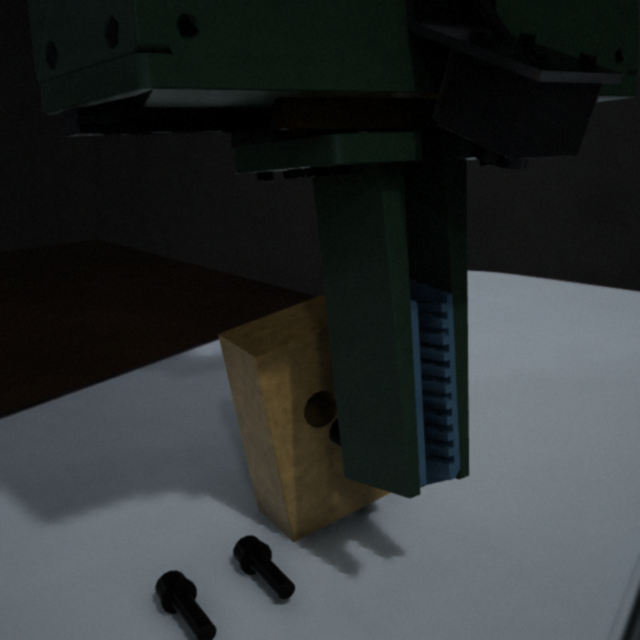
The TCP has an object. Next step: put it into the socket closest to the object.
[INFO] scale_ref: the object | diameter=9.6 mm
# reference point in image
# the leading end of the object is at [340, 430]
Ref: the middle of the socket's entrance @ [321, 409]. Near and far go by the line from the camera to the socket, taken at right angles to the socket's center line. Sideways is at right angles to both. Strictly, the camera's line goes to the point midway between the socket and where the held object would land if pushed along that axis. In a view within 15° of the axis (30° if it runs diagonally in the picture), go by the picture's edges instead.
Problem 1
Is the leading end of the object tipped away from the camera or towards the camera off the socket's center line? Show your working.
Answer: If it were straight, the object would be seen about 40° from end-on
It's seen about 47° from end-on
Its rear end leans 47 - 40 = 7° away from the camera, so its leading end points towards the camera
Answer: Towards
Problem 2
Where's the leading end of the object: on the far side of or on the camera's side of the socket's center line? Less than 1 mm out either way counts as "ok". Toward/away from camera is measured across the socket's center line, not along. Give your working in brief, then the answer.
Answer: Leading end at [340, 430], socket at [321, 409]
Gap along the axis ≈ 10.4 mm
Pushed straight in, it lands at [321, 417]
Its miss has a component of 4.4 px away from the camera
Scale that way ≈ 2.78 px/mm
Offset = 4.4 / 2.78 = 1.6 mm
Answer: Far side
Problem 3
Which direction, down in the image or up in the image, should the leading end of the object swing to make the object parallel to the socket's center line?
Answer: Up
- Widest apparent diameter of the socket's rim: 39 px
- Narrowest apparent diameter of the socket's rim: 31 px
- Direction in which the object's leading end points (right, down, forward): [-0.64, -0.23, 0.73]
